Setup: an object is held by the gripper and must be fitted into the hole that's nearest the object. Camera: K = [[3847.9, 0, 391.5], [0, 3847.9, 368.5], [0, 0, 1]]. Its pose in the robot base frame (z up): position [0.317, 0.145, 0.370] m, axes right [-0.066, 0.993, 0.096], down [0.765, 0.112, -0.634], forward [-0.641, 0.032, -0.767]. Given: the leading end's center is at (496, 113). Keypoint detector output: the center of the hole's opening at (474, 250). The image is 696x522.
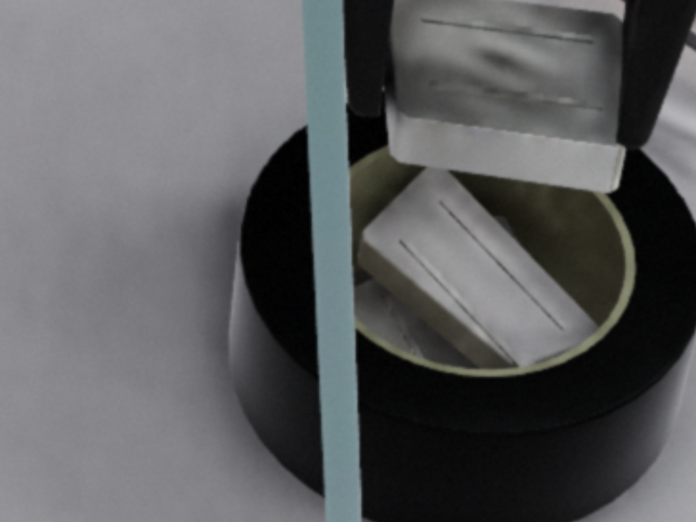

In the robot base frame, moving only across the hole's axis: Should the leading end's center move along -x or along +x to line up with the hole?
-x

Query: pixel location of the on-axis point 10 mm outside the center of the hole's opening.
(483, 195)

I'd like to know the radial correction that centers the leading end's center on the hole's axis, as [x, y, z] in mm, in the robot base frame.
[-5.2, 0.6, 0.0]

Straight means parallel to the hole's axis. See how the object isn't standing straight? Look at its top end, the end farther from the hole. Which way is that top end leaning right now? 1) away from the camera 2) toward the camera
2

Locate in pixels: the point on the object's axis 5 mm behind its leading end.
(500, 84)

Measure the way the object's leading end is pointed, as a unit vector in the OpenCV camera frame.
[-0.09, 0.61, 0.79]

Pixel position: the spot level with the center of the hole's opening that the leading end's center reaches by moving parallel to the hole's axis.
(467, 282)

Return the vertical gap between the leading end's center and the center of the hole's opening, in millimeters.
30 mm

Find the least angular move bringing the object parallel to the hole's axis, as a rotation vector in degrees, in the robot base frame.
[0, -2, 0]

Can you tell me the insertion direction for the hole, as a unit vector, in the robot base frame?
[0.00, 0.00, -1.00]

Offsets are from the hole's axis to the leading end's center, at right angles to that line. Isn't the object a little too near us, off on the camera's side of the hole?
Yes

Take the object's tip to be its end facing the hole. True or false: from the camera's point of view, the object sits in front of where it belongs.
True
